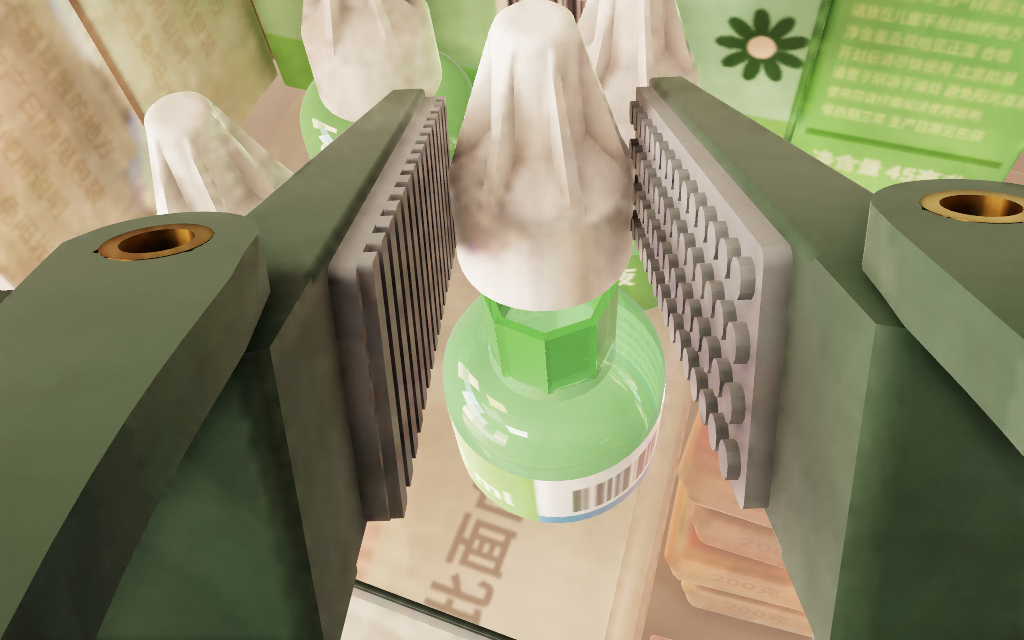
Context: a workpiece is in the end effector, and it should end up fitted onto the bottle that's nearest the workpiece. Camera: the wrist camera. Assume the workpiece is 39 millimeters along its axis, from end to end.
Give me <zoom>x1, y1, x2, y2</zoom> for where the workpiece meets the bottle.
<zoom>300, 0, 820, 520</zoom>
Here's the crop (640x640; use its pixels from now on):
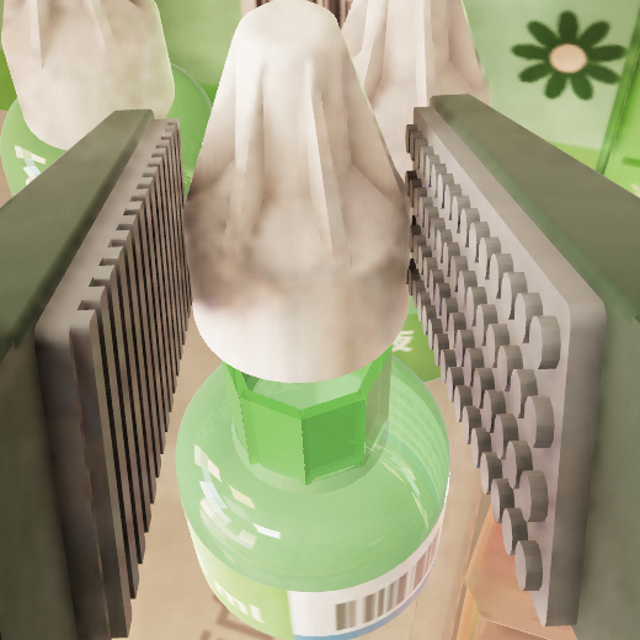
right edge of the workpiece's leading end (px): (408,293)
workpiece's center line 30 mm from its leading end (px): (291,101)
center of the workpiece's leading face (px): (300,300)
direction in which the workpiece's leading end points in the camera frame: [0.06, 0.61, 0.79]
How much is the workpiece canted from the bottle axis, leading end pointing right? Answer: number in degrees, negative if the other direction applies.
-1
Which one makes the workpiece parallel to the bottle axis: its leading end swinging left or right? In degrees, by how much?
right, 1°
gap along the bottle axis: 2.4 mm
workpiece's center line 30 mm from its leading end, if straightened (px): (289,117)
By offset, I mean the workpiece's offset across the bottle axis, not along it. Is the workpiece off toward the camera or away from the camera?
away from the camera
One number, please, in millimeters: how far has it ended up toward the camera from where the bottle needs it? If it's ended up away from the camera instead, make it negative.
-5.4 mm
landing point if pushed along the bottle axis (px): (301,311)
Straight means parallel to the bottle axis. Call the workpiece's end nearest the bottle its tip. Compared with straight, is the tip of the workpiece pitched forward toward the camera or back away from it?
The tip is pitched forward toward the camera.
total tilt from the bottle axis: 5°
